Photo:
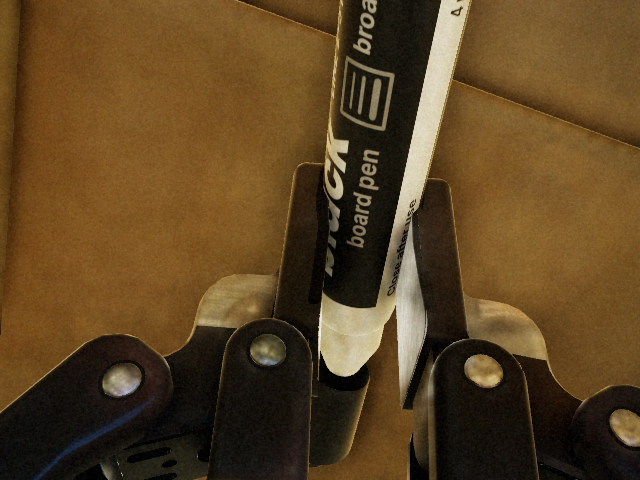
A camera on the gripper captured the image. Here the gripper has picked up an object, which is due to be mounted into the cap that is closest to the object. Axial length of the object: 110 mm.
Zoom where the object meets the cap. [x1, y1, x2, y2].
[150, 120, 480, 450]
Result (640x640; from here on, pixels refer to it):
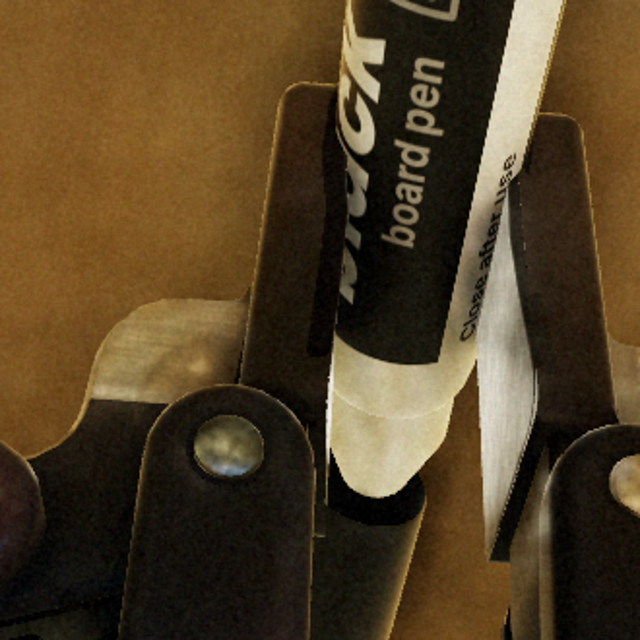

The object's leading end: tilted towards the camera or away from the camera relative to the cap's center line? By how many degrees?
Away, 14 deg

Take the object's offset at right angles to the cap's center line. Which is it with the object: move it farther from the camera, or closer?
Move it farther from the camera, 4.6 mm.

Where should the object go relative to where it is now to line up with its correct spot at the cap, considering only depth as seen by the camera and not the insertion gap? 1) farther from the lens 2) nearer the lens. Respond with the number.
1

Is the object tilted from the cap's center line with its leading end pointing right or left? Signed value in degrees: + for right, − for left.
6

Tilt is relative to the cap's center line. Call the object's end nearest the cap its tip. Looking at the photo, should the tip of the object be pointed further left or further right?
It should be pointed further left.

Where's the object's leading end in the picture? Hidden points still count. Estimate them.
(374, 468)

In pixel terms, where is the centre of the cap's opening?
(366, 483)

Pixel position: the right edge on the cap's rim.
(423, 504)

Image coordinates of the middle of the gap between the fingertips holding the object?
(419, 169)

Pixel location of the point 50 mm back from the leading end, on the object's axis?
(431, 138)

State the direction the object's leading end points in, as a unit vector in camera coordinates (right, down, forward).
[-0.08, 0.72, 0.68]

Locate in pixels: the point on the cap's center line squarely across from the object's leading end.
(380, 444)

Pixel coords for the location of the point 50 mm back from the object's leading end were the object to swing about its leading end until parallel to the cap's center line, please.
(509, 94)

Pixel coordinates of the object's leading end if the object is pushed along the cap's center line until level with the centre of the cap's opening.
(360, 508)

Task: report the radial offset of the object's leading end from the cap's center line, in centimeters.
0.46 cm
